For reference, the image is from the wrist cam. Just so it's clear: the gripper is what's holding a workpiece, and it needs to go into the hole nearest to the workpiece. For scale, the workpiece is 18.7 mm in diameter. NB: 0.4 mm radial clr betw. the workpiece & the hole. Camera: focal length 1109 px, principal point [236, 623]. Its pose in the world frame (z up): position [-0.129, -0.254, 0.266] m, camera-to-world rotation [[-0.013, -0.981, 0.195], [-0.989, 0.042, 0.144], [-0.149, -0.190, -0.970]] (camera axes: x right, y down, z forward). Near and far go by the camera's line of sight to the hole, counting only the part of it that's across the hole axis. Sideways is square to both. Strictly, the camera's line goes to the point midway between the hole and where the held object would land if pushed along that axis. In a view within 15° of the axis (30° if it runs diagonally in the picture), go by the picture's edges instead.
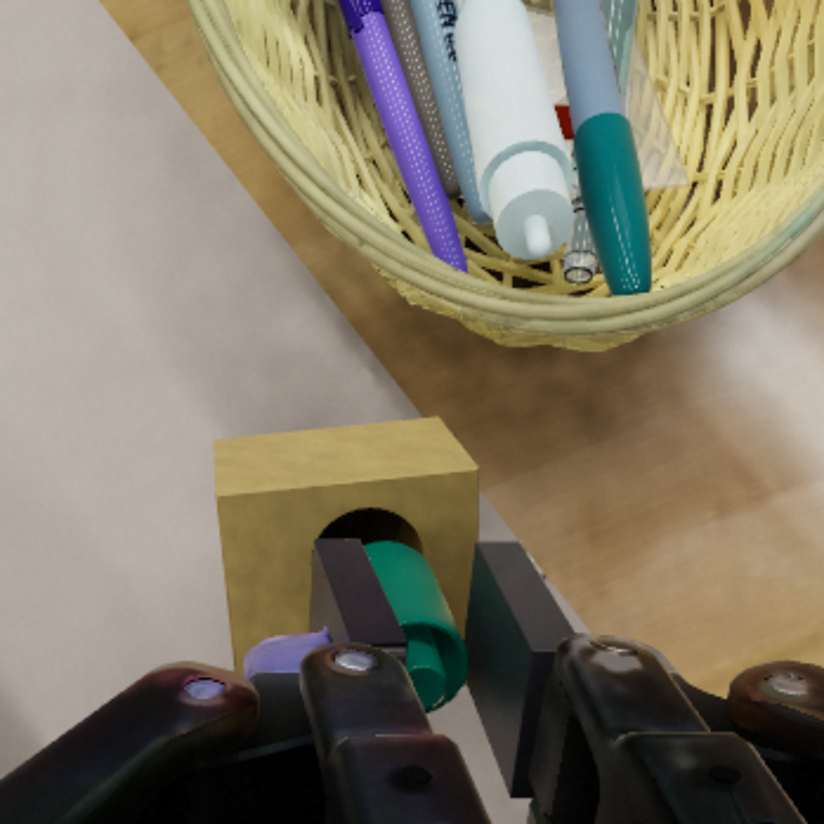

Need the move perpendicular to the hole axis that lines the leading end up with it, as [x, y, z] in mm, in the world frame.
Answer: [4.4, 2.2, 3.7]

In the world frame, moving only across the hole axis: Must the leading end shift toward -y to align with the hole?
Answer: No

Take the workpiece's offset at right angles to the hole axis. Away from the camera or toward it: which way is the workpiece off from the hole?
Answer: away

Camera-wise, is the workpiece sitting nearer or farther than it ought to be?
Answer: farther

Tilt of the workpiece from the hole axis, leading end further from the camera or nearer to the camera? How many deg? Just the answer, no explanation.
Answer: 0°

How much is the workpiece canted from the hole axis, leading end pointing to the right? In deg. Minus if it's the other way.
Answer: -1
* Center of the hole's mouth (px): [367, 562]
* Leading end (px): [382, 592]
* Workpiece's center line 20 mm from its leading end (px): [402, 640]
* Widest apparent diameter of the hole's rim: 115 px
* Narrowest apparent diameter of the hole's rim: 104 px
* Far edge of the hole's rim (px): [385, 610]
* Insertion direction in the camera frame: [-0.03, -0.42, 0.91]
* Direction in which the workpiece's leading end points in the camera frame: [-0.04, -0.41, 0.91]
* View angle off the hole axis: 23°
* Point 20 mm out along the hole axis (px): [385, 609]
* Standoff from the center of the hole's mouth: 0.3 mm
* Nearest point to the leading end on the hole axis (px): [367, 562]
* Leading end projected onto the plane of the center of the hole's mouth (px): [381, 591]
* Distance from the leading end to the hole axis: 6.2 mm
